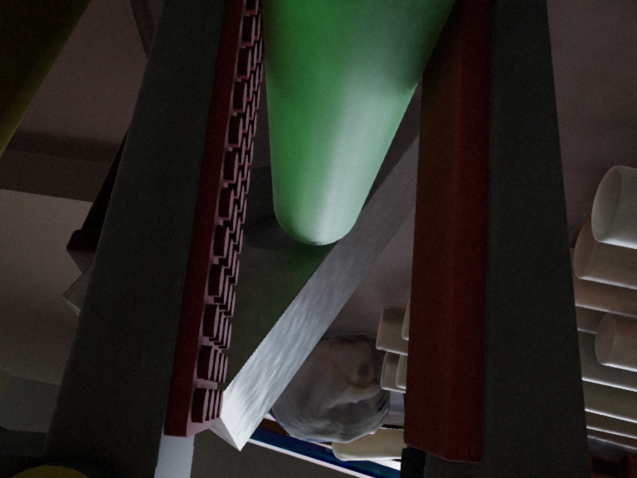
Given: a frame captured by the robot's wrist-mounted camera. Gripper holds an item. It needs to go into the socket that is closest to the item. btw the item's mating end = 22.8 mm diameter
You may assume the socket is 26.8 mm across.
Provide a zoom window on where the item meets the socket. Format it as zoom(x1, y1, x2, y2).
zoom(70, 0, 450, 380)
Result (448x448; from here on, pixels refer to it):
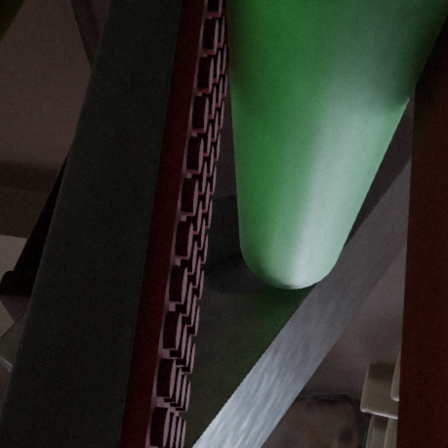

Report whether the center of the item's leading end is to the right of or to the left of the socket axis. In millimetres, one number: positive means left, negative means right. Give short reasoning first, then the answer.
Leading end at [290, 240], socket at [237, 242]
Gap along the axis ≈ 3.2 mm
Pushed straight in, it lands at [290, 248]
Its miss has a component of 52.9 px right
Scale that way ≈ 4.35 px/mm
Offset = 52.9 / 4.35 = 12.2 mm
Answer: -12.2

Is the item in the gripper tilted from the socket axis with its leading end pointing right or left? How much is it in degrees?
2° left

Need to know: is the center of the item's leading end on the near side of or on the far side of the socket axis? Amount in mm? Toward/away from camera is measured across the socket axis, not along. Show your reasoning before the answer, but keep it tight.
Leading end at [290, 240], socket at [237, 242]
Gap along the axis ≈ 3.2 mm
Pushed straight in, it lands at [290, 248]
Its miss has a component of 10.0 px to the near side
Scale that way ≈ 3.67 px/mm
Offset = 10.0 / 3.67 = 2.7 mm
Answer: 2.7 mm to the near side

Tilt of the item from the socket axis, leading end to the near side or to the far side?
Far side

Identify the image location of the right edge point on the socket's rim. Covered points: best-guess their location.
[295, 238]

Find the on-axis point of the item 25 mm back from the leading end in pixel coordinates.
[296, 205]

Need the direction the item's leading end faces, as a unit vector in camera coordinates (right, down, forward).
[-0.05, 0.22, 0.97]
